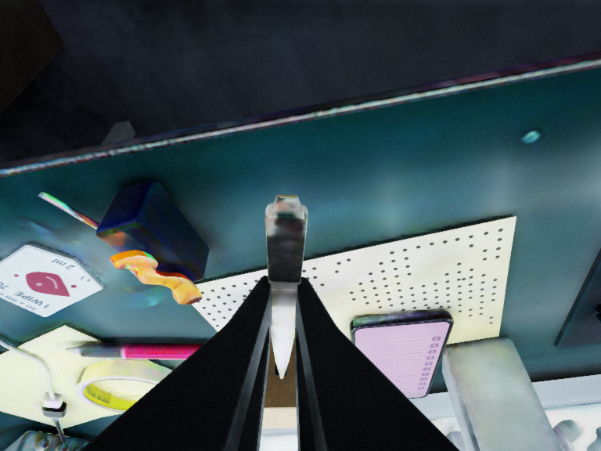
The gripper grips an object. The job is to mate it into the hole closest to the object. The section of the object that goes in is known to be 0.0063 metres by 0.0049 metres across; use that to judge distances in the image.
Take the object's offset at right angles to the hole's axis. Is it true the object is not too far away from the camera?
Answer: Yes
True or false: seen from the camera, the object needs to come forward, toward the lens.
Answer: False
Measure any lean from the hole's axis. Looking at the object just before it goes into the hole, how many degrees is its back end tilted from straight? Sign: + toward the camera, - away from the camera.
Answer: +9°
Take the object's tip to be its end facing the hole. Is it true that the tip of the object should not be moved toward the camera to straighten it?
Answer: No
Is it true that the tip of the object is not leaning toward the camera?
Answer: Yes
